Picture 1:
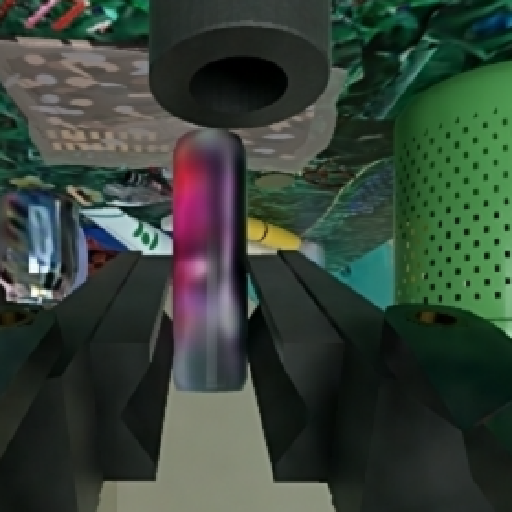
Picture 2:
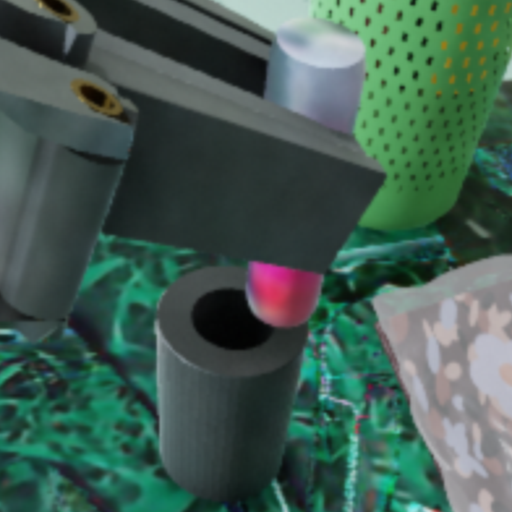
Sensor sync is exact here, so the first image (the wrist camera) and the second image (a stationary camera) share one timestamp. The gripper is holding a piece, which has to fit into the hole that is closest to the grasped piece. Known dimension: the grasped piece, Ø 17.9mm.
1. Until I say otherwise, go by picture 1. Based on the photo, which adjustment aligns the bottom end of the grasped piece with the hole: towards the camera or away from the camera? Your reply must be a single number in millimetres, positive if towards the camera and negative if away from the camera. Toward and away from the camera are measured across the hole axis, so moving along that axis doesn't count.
9.5
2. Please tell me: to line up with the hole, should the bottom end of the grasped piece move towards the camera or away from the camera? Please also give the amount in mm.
9.5 mm towards
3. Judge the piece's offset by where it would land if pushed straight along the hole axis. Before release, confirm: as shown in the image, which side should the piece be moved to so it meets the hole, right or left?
Right
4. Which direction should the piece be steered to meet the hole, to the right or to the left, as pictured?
It should be steered to the right.
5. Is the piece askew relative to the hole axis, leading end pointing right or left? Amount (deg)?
0°
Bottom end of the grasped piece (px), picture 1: [209, 144]
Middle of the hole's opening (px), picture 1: [238, 87]
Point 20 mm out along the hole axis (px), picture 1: [237, 176]
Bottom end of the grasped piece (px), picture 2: [281, 304]
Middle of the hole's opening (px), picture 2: [233, 318]
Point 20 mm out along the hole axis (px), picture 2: [239, 253]
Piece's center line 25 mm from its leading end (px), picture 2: [294, 213]
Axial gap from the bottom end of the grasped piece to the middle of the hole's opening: 8.3 mm
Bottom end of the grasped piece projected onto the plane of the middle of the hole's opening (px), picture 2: [277, 329]
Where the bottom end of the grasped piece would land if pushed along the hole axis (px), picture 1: [209, 110]
